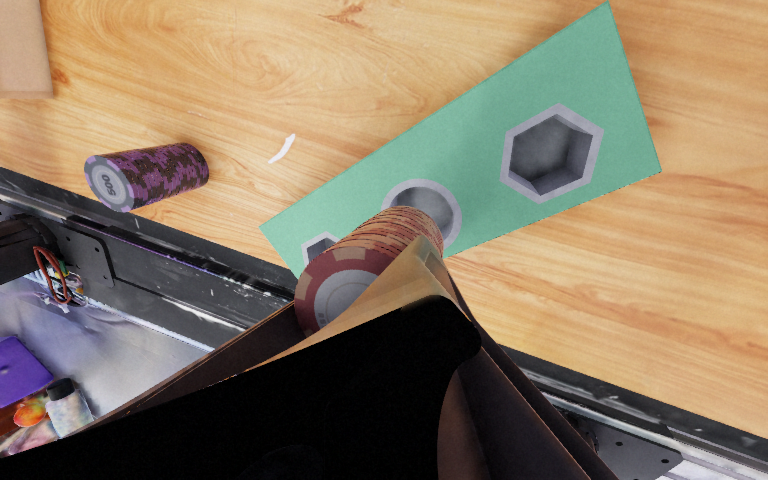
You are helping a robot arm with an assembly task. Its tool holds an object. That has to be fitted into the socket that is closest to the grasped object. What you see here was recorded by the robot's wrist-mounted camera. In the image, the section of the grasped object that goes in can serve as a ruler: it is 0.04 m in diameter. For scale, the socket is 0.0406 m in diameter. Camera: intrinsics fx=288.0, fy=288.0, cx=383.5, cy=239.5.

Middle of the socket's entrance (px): (419, 219)
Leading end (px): (402, 245)
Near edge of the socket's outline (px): (432, 188)
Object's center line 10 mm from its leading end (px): (398, 252)
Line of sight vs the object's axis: 20 deg
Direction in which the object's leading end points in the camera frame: [0.24, -0.27, 0.93]
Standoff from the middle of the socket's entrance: 40.8 mm
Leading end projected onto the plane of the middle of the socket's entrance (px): (415, 216)

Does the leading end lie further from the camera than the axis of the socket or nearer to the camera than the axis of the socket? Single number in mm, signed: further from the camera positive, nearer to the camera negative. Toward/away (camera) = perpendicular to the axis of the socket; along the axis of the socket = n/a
-0.9

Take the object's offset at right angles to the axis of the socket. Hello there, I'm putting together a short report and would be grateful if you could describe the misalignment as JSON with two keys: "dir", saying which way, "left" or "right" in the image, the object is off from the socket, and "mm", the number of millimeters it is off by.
{"dir": "left", "mm": 3.1}

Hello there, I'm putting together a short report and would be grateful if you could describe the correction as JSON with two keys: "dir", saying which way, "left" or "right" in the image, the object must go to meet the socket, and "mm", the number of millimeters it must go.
{"dir": "right", "mm": 3.1}

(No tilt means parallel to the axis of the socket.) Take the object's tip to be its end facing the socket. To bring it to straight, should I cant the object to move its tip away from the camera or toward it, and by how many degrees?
Tip toward the camera, 10°

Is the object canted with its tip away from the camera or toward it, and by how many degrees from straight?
Tip away from the camera, 10°
